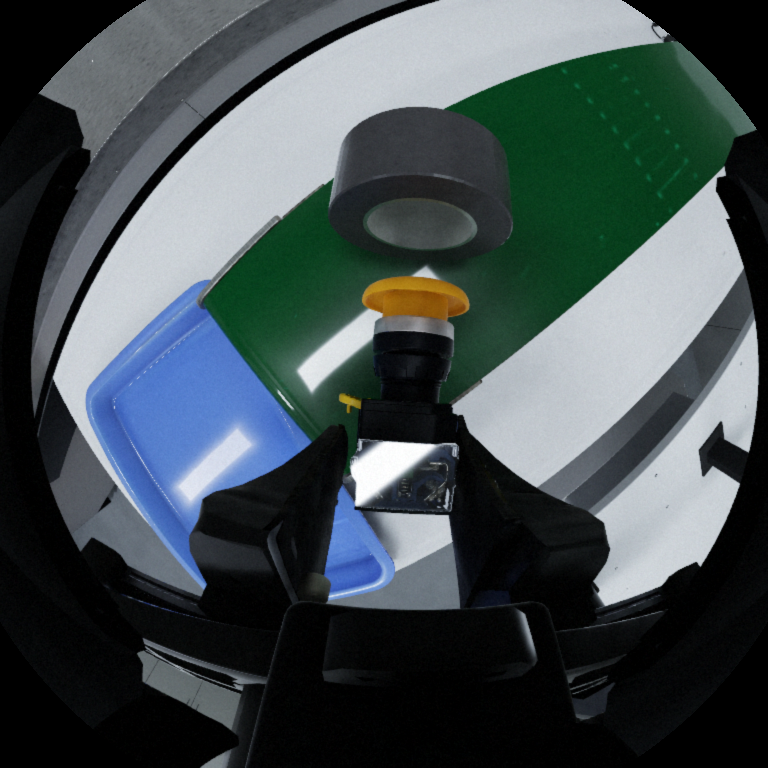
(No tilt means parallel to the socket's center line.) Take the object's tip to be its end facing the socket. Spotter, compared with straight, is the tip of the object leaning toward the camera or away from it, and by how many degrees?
Away from the camera, 3°

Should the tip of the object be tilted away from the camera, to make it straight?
No

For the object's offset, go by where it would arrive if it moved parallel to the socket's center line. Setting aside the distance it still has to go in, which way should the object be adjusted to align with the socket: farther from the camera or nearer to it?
Nearer

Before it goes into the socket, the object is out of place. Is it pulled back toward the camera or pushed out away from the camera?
Pushed out
